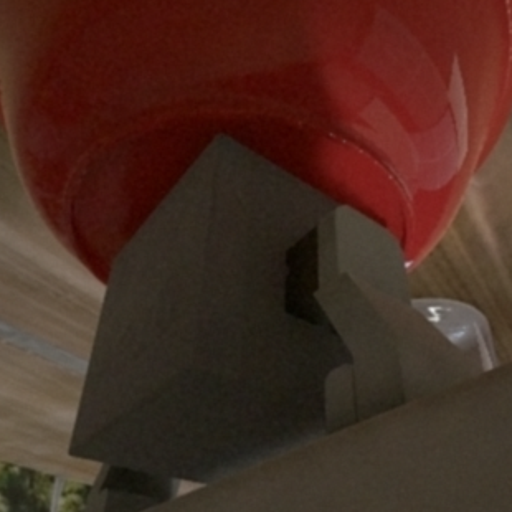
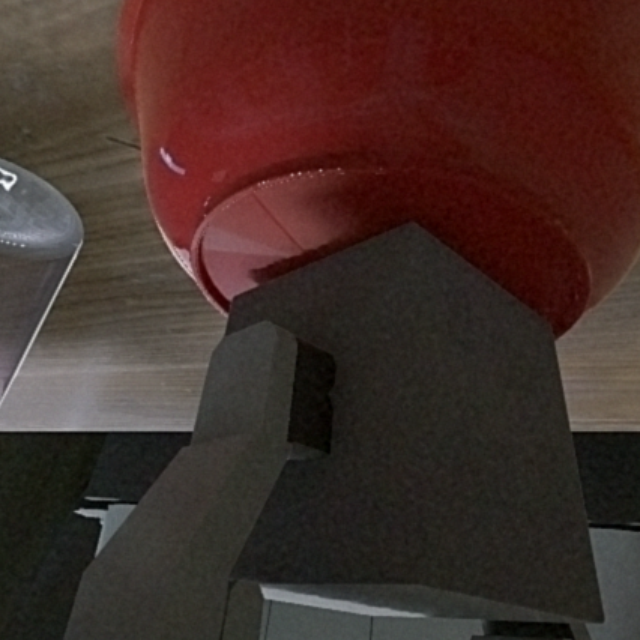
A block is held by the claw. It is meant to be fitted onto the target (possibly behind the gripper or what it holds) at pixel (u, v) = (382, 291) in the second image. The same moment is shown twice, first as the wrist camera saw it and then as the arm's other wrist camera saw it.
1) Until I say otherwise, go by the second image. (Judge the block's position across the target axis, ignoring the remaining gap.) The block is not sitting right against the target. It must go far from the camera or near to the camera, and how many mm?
Near to the camera, by 3.6 mm.

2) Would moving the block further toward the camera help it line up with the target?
Yes

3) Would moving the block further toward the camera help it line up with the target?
Yes

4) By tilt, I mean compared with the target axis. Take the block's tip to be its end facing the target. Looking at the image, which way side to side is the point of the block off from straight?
Left

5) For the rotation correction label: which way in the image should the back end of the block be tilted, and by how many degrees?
Left, 3°

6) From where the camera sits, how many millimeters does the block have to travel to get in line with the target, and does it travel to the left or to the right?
2.4 mm, to the left
